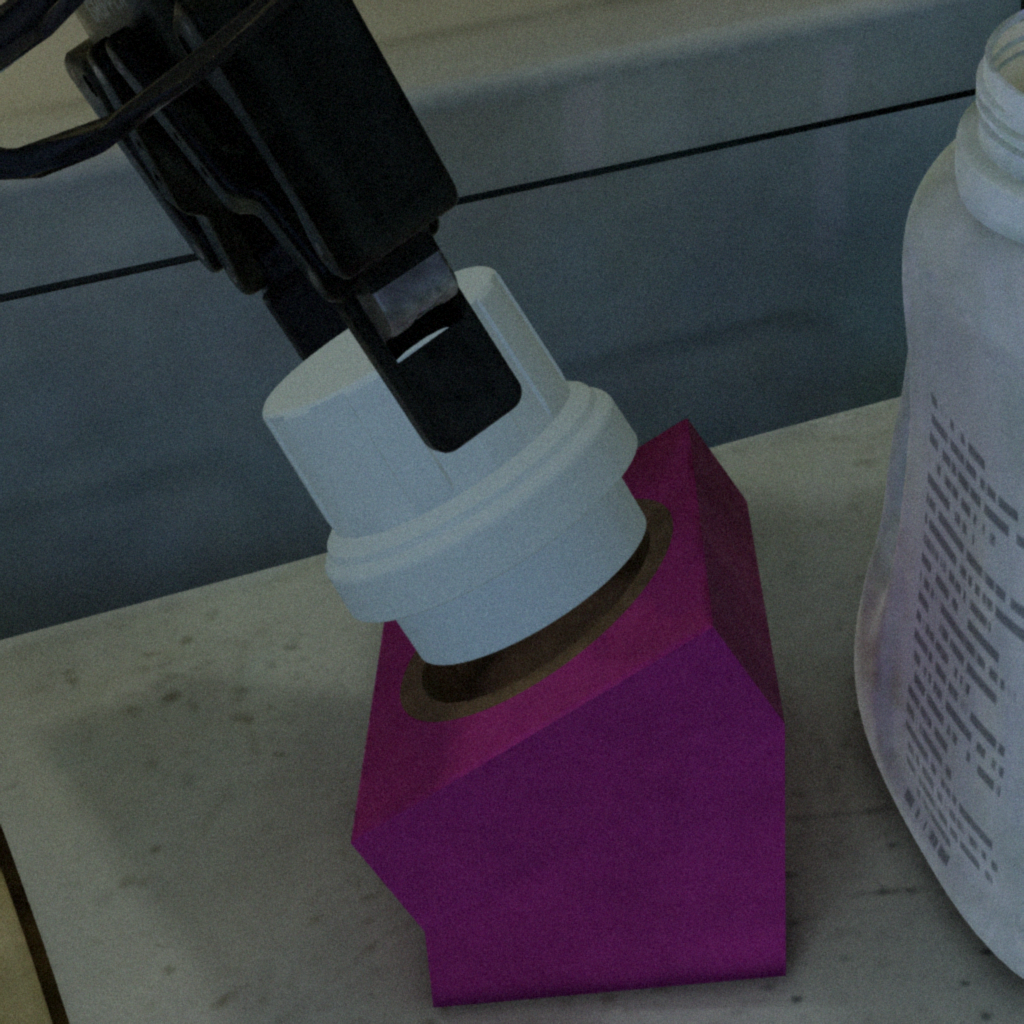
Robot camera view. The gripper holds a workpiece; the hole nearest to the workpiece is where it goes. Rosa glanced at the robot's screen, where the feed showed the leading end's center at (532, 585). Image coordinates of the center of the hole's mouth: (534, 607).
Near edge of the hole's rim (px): (566, 649)
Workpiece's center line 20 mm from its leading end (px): (485, 511)
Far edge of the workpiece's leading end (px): (508, 555)
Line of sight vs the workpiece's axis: 72°
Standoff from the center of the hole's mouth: 0.0036 m
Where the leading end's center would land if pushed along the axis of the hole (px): (541, 597)
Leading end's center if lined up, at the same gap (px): (524, 594)
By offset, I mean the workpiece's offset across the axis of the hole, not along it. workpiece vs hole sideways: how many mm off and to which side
2.5 mm, right
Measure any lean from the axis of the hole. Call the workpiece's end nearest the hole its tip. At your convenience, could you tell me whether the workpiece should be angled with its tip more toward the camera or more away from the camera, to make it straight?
Away
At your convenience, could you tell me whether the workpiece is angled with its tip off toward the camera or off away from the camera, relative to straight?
Toward
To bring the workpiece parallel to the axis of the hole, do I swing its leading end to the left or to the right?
Right
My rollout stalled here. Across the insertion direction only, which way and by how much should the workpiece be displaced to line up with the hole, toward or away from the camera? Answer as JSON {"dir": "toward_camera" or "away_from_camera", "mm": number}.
{"dir": "toward_camera", "mm": 1.7}
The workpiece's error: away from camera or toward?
Away from the camera.
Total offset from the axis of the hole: 0.0030 m
